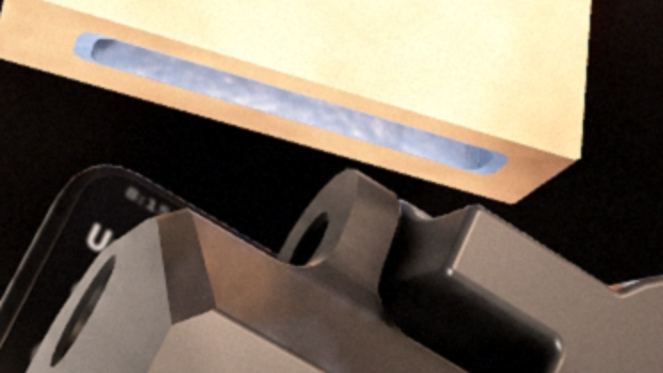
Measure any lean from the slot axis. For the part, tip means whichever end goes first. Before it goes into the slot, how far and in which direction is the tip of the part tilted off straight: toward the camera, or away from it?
10° away from the camera

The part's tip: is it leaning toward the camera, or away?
away

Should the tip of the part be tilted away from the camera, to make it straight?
No

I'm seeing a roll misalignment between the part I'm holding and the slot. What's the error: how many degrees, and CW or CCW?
6° CW

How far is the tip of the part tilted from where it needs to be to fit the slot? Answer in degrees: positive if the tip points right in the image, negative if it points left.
+11°

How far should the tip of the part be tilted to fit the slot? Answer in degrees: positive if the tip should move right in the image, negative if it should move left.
-11°
